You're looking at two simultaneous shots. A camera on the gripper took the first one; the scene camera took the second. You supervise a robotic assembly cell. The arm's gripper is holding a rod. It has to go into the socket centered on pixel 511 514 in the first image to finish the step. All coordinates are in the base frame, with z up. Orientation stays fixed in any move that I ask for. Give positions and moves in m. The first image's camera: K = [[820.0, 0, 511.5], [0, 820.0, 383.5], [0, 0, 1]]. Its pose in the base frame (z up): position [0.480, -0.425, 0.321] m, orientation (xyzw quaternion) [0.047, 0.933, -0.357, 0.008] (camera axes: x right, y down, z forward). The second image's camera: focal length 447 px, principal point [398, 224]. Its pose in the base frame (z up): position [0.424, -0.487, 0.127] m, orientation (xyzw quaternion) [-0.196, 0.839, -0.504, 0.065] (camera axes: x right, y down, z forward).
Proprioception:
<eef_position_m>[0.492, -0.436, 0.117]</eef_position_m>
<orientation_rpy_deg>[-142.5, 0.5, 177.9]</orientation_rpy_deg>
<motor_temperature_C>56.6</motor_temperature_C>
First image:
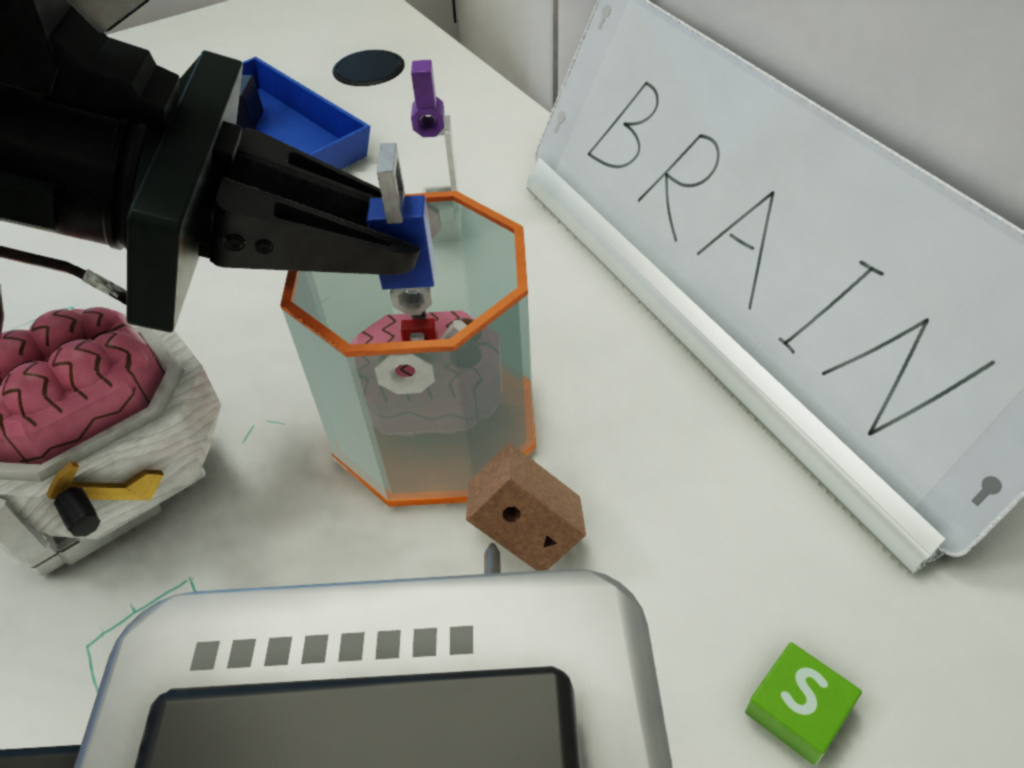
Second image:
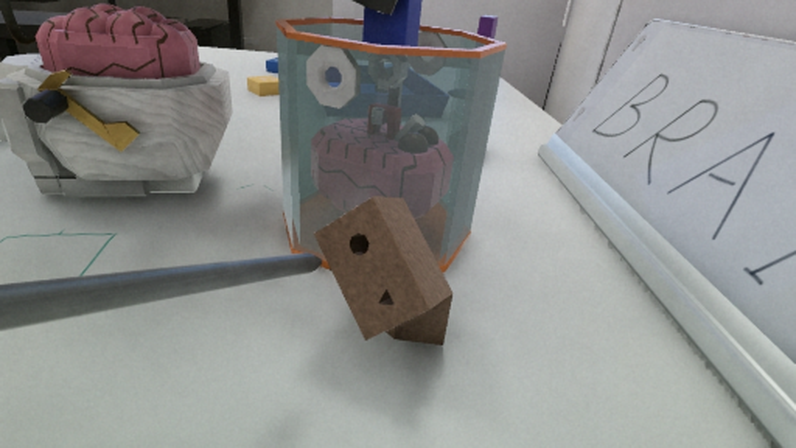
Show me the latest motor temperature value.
56.6 C
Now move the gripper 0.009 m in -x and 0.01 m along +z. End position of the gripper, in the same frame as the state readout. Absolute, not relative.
[0.483, -0.436, 0.127]
